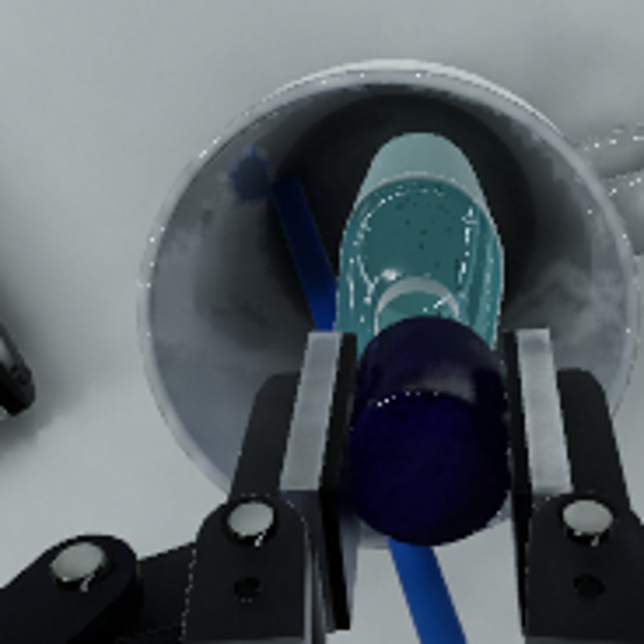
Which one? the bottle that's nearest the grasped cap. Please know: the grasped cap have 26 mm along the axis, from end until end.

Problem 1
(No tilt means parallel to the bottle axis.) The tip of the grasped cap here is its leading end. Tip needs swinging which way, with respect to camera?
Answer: Away from the camera.

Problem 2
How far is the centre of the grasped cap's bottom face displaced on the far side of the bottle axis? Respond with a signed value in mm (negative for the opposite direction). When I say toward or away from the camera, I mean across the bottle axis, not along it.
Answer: 0.5

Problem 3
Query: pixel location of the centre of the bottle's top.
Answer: [419, 318]

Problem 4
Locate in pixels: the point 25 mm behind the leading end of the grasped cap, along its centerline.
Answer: [424, 466]

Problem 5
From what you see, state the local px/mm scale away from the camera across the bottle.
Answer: 5.3

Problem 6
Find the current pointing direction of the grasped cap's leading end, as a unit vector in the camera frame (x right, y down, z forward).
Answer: [0.09, -0.27, 0.96]

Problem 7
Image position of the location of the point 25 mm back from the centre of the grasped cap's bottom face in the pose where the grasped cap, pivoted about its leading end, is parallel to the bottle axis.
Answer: [427, 445]

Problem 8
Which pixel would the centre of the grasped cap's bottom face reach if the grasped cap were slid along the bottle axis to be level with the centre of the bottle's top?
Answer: [428, 321]
